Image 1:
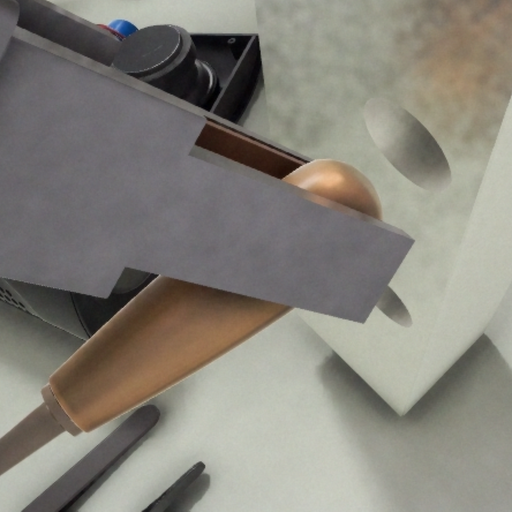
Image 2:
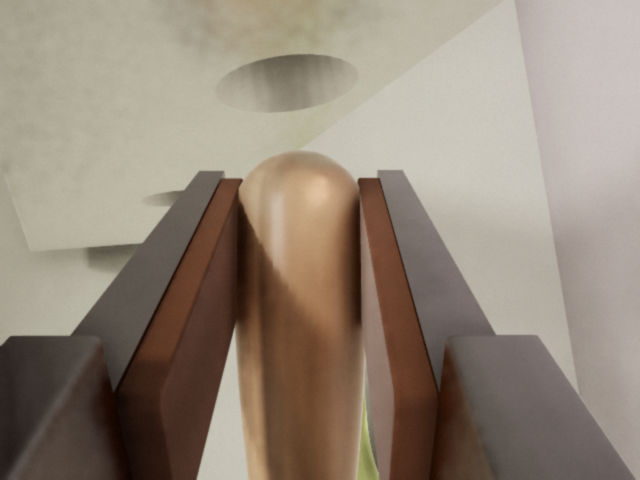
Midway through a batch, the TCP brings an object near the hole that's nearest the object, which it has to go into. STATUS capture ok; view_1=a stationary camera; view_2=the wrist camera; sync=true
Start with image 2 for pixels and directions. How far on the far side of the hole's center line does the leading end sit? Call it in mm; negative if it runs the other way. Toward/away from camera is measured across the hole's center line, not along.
0
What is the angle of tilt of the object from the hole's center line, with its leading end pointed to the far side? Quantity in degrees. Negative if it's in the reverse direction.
-1
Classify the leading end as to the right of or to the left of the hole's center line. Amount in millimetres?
right, 1 mm
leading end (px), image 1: [369, 183]
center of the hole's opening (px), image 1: [406, 146]
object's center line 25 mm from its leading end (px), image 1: [253, 270]
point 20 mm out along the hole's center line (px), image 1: [325, 218]
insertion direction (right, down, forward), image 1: [0.72, -0.62, 0.32]
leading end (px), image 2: [299, 152]
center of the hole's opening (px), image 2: [287, 87]
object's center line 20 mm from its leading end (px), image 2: [299, 290]
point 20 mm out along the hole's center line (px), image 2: [305, 221]
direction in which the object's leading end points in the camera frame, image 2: [0.00, -1.00, 0.08]
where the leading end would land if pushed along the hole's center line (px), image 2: [291, 87]
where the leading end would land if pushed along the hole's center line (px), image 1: [408, 148]
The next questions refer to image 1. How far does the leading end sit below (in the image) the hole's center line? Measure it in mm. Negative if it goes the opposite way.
1
